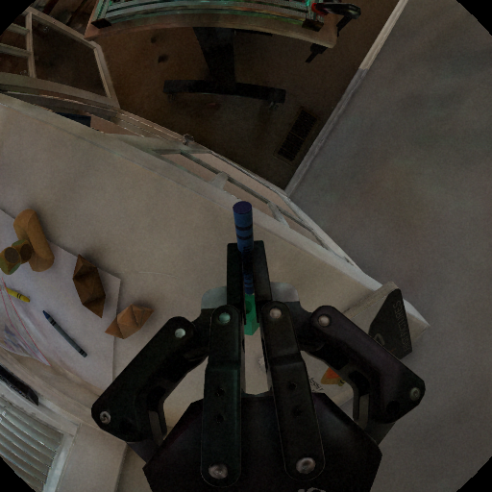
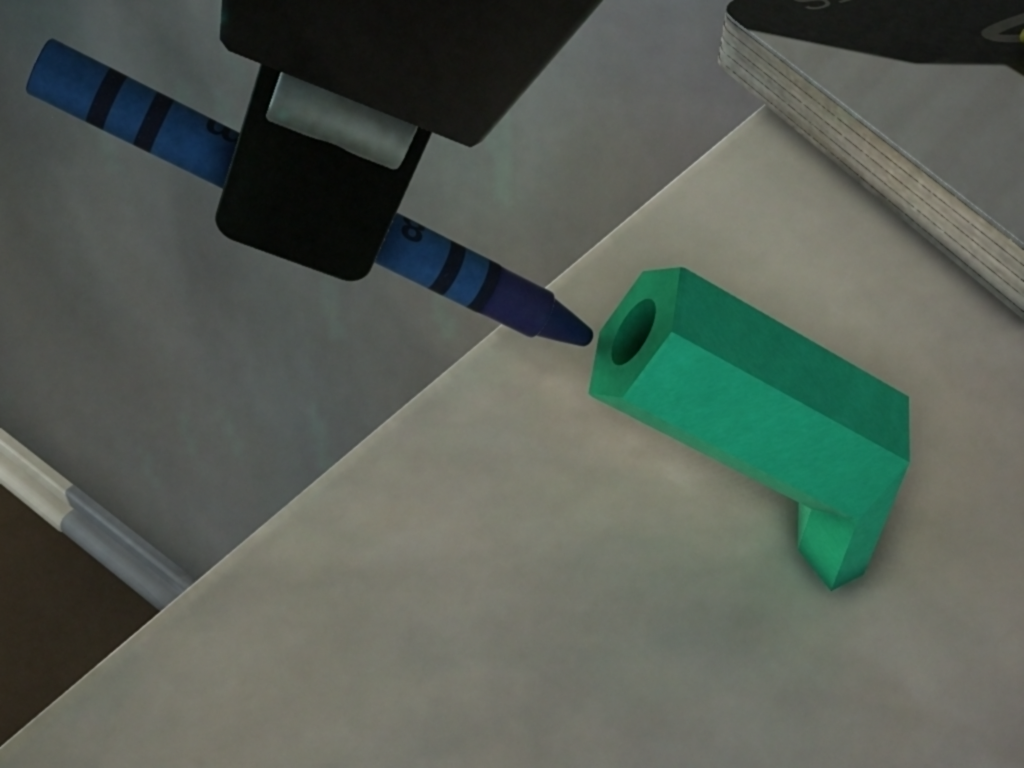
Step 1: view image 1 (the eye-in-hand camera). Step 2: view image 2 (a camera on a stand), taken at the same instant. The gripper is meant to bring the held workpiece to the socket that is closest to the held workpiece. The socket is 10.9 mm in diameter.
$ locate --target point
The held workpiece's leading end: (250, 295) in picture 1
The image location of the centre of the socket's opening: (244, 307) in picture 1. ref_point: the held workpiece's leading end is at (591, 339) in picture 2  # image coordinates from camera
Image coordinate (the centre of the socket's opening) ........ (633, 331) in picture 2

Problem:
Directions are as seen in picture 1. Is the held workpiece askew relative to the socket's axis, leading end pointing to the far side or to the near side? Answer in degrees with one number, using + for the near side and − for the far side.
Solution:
2

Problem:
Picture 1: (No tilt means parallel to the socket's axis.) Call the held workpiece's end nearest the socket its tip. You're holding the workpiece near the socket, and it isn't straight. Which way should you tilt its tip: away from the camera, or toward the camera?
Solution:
away

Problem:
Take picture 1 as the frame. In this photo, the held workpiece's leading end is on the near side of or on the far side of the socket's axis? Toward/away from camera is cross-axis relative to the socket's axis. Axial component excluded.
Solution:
Far side

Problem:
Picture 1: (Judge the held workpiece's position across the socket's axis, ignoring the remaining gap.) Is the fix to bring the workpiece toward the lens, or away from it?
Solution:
Toward the lens, 8.4 mm.
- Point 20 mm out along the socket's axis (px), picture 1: (243, 296)
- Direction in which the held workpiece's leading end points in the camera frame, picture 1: [0.05, 0.60, 0.80]
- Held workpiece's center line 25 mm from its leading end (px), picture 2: (449, 269)
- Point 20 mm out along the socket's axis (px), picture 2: (518, 269)
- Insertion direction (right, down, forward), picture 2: [0.84, 0.42, 0.33]
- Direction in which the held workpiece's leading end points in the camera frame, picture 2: [0.86, 0.40, 0.32]
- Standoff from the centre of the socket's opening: 1.8 mm
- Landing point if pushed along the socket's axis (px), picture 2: (600, 344)
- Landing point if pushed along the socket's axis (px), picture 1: (250, 295)

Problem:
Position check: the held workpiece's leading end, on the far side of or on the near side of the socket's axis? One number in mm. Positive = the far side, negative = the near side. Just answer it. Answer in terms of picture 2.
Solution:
8.8
